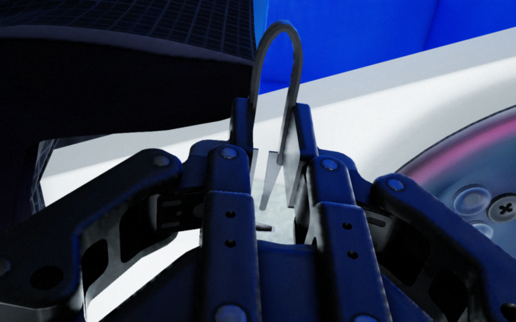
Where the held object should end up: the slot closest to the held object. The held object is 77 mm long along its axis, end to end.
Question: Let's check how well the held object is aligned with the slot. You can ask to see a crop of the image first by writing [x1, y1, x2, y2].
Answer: [180, 100, 350, 270]
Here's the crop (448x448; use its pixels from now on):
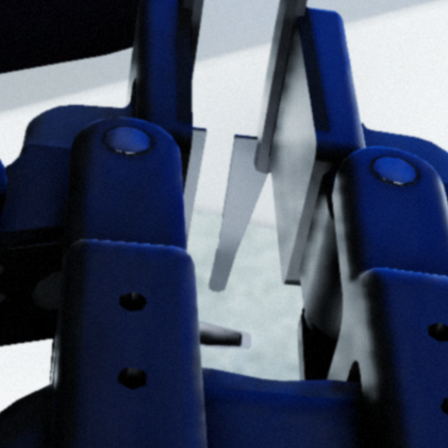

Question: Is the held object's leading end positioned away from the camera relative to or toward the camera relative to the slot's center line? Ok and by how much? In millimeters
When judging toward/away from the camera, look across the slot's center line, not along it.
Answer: toward, 2 mm

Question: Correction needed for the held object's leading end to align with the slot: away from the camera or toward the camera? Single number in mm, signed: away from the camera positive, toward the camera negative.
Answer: 2

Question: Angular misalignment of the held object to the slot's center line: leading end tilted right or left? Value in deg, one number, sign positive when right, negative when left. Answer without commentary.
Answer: 7

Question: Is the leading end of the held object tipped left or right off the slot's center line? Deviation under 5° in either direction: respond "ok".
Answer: right

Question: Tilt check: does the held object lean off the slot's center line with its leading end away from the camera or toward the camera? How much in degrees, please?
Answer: toward, 3°

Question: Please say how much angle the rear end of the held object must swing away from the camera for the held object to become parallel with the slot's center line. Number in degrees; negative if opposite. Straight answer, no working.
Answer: -3
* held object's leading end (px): (195, 287)
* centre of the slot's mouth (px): (191, 331)
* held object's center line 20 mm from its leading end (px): (213, 178)
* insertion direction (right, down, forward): [-0.25, 0.81, 0.54]
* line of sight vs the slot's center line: 50°
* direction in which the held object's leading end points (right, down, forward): [-0.14, 0.87, 0.48]
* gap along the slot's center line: 10 mm
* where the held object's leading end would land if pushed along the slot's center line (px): (179, 334)
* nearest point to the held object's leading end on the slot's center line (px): (207, 284)
